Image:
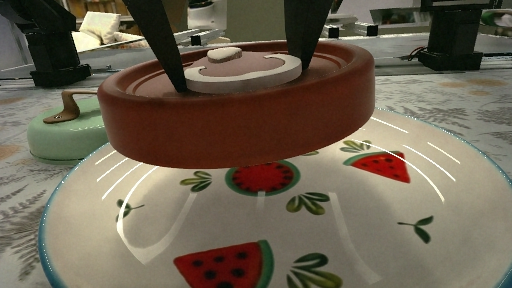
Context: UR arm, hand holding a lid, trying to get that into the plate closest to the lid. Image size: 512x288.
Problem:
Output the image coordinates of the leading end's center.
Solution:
(241, 104)
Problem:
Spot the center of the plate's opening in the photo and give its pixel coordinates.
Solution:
(270, 152)
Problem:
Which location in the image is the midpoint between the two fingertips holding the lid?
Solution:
(246, 76)
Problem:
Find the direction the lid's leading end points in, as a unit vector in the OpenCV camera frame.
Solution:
[0.10, 0.89, 0.44]
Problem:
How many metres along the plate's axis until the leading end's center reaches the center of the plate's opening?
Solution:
0.0281 m
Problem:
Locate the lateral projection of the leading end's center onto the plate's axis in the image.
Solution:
(268, 100)
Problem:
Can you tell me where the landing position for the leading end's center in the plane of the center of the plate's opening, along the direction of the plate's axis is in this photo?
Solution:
(245, 157)
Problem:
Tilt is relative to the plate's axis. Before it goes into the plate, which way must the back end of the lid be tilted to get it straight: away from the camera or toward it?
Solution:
The back end must be tilted 2° away from the camera.
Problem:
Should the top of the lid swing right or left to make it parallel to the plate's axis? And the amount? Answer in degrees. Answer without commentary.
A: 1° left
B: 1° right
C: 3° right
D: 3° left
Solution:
C
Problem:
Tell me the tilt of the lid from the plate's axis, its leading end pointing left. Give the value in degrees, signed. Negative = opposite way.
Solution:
-3
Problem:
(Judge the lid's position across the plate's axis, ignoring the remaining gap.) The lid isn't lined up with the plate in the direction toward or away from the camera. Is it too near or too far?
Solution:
Too near
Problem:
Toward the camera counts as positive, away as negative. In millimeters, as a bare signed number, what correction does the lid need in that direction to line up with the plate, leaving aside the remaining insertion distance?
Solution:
-3.6
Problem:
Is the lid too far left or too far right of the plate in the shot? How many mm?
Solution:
Left, 13.2 mm
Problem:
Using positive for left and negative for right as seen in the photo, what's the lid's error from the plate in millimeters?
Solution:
+13.2 mm
